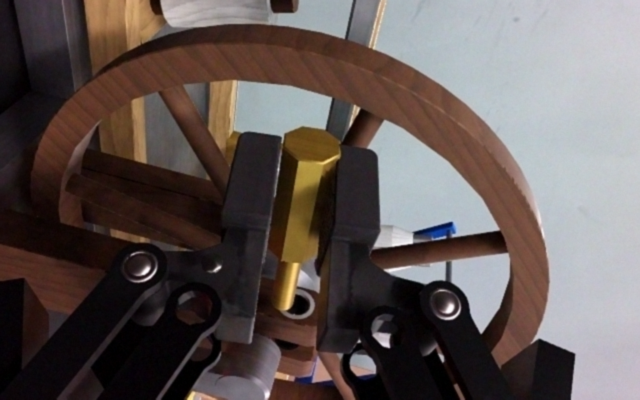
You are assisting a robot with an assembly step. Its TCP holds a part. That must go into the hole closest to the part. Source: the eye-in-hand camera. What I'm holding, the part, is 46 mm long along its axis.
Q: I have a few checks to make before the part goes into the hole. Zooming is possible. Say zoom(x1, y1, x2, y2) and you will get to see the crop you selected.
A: zoom(190, 220, 350, 380)
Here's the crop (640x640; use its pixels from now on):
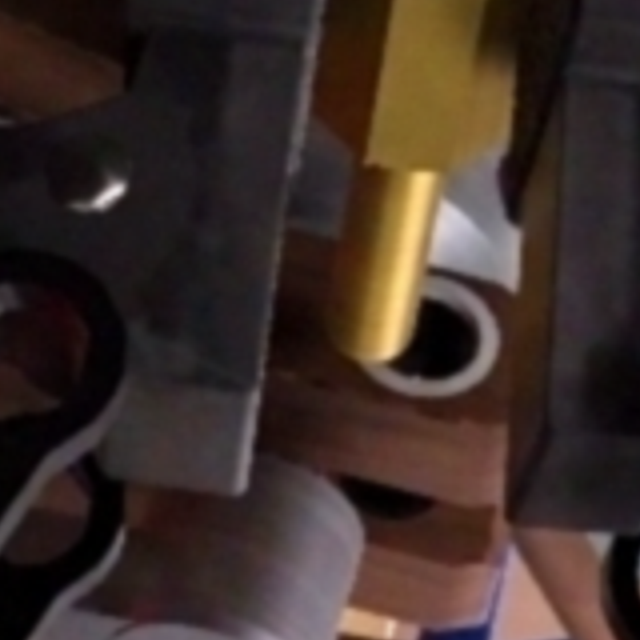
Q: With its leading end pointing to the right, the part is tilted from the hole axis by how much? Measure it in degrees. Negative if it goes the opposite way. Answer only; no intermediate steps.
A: -1
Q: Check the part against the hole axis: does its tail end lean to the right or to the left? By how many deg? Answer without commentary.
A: right, 1°
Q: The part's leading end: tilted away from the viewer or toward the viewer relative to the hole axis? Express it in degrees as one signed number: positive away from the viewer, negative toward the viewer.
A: 2
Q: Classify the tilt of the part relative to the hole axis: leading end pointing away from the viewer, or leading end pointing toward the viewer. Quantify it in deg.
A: away, 2°
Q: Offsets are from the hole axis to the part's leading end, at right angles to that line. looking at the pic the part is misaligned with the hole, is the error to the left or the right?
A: to the left
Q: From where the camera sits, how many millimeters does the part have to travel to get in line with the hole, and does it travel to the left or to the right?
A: 3.2 mm, to the right
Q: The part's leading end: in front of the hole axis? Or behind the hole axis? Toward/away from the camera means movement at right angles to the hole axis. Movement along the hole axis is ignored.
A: in front
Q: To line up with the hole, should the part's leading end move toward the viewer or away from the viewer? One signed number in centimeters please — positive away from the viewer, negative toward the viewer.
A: 0.32
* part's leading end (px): (367, 334)
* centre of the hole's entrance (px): (423, 335)
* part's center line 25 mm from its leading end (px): (425, 31)
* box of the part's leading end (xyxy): [324, 299, 411, 370]
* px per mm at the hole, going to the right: 16.9
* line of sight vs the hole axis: 39°
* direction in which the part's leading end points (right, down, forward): [-0.16, 0.73, 0.67]
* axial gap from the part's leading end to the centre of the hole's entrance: 0.32 cm
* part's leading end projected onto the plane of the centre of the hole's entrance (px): (362, 368)
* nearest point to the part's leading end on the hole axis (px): (429, 301)
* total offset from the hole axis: 0.45 cm
